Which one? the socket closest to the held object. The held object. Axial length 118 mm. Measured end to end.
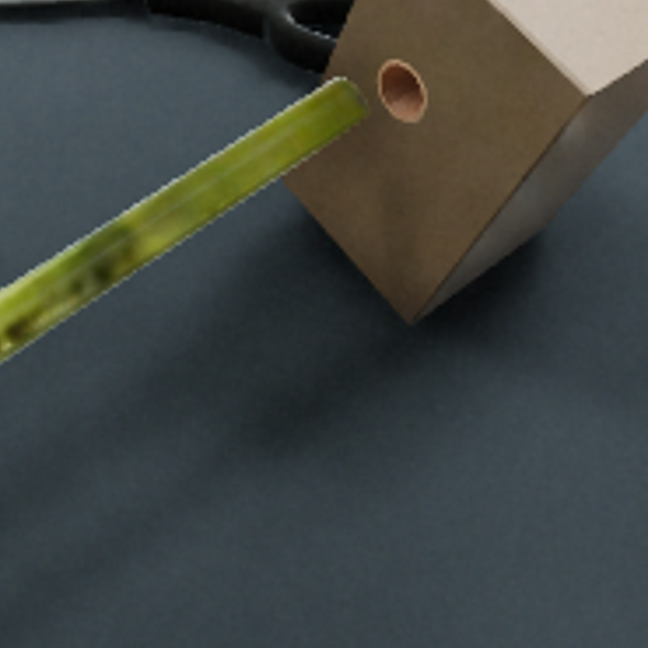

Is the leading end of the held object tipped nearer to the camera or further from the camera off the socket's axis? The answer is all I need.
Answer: Nearer

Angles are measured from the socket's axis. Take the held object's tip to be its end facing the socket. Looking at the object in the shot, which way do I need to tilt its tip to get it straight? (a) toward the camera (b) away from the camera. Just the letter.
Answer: b

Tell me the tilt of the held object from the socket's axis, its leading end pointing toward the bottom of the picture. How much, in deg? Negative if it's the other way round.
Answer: -5

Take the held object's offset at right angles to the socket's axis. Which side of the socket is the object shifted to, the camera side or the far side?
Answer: The far side, 5.4 mm.

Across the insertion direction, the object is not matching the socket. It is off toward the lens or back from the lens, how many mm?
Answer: Back from the lens, 5.4 mm.

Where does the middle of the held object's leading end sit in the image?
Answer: (355, 94)

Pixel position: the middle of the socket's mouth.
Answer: (401, 91)

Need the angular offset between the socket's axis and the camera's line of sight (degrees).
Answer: 50

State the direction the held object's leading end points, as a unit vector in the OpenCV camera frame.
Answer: [0.73, -0.53, 0.42]

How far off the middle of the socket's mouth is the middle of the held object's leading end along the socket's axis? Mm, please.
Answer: 3.6 mm

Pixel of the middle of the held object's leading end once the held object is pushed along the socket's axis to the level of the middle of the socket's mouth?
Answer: (372, 85)

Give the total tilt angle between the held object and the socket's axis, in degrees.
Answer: 7

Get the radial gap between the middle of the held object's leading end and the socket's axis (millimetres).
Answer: 6.1
